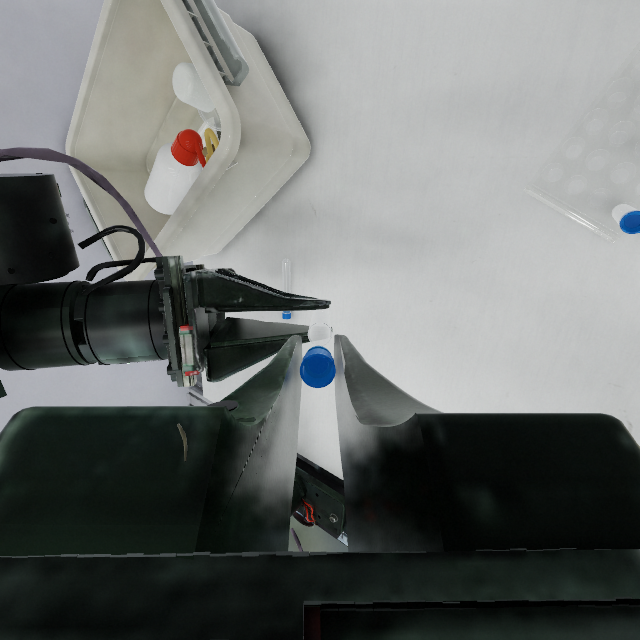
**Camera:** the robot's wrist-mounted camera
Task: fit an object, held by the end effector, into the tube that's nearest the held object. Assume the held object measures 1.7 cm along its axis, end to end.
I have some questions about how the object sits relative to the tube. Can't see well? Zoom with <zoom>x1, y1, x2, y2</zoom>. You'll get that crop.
<zoom>280, 300, 380, 400</zoom>
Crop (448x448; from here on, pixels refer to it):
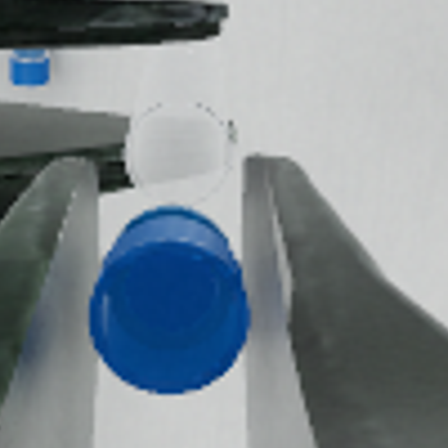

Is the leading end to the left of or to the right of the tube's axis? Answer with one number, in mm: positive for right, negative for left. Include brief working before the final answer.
Leading end at (172, 259), tube at (178, 154)
Gap along the axis ≈ 33.3 mm
Pushed straight in, it lands at (177, 175)
Its miss has a component of 1.7 px left
Scale that way ≈ 8.97 px/mm
Offset = 1.7 / 8.97 = 0.2 mm
Answer: -0.2

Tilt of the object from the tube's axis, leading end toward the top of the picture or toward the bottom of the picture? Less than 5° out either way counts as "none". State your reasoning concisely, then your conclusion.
Leading end at (172, 259)
10 mm back along its center line: (170, 293)
If it were straight, that would be at (170, 293)
The difference has a component of 0.1 px toward the top of the picture
At about 11.46 px/mm, that's 0.1 / 11.46 = 0.0 mm
Its tail end leans asin(0.0 / 10) = 0° that way
Answer: none

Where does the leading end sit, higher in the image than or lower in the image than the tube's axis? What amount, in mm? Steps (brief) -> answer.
Leading end at (172, 259), tube at (178, 154)
Gap along the axis ≈ 33.3 mm
Pushed straight in, it lands at (177, 175)
Its miss has a component of 21.1 px toward the bottom of the picture
Scale that way ≈ 8.76 px/mm
Offset = 21.1 / 8.76 = 2.4 mm
Answer: 2.4 mm lower

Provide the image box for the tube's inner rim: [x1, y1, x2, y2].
[128, 104, 229, 204]

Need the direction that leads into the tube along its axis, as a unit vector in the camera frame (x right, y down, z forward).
[0.01, -0.17, 0.98]

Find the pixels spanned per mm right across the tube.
9.0
